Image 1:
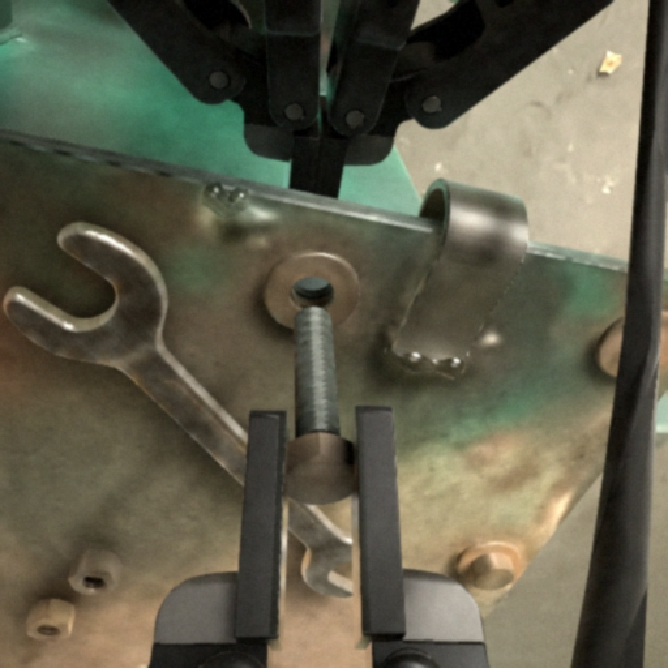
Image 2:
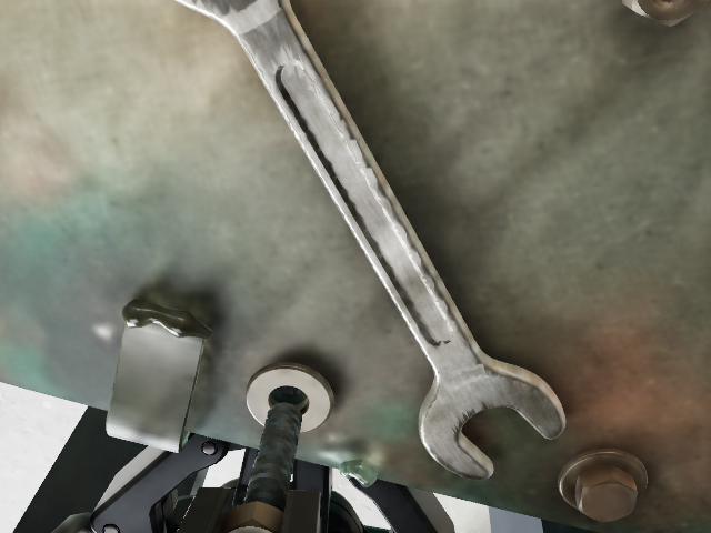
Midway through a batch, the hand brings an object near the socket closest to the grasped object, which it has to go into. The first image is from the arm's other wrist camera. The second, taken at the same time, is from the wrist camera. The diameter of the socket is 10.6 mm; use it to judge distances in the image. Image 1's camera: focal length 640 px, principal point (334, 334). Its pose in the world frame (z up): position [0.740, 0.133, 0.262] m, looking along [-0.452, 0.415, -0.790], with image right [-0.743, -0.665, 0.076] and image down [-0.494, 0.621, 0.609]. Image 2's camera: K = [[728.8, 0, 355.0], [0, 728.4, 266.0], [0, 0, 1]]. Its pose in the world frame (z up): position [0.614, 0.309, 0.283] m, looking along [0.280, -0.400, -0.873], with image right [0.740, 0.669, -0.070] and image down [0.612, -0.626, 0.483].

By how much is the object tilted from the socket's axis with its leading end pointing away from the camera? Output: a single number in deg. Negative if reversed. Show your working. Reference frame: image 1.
Leading end at (312, 319)
30 mm back along its center line: (316, 416)
If it were straight, that would be at (319, 406)
The difference has a component of 9.3 px further from the camera
At about 3.53 px/mm, that's 9.3 / 3.53 = 2.6 mm
Its tail end leans asin(2.6 / 30) = 5° that way, so its leading end points nearer to the camera
So: -5

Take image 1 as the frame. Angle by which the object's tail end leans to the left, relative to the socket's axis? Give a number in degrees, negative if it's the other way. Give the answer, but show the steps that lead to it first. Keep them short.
Leading end at (312, 319)
30 mm back along its center line: (316, 416)
If it were straight, that would be at (319, 406)
The difference has a component of 3.8 px to the left
At about 4.92 px/mm, that's 3.8 / 4.92 = 0.8 mm
Its tail end leans asin(0.8 / 30) = 2° that way, so its leading end points to the right
So: 2

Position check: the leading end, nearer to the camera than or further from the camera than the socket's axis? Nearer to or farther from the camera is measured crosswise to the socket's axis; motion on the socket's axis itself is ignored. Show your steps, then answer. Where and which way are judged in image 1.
Image 1: leading end at (312, 319), socket at (311, 295)
Image 2: leading end at (285, 415), socket at (288, 402)
Let g be the gap along the axis, d the offset away from image 1's camera, and s the offset to the right in image 1
s ≈ -0.4 mm
In image 1 it looks 5.7 mm out along the axis: 0.56 g + 0.83 d = 5.7
In image 2 it looks 3.5 mm out along the axis: 0.65 g - 0.73 d + 0.2 s = 3.5
Solving: g = 7.5 mm, d = 1.8 mm
So: further

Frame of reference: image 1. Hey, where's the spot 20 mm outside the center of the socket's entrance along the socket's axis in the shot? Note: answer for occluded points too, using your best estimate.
(316, 345)

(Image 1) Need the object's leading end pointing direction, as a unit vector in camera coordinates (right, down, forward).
[-0.05, -0.68, 0.73]

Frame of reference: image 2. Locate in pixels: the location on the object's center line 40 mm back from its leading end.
(258, 529)

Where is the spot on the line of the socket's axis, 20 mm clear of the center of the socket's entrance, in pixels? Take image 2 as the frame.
(276, 455)

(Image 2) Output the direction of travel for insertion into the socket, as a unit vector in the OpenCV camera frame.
[0.07, -0.48, 0.87]

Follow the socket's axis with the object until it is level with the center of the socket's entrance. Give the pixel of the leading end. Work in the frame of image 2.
(289, 396)

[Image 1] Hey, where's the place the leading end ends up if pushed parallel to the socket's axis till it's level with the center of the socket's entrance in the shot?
(311, 301)
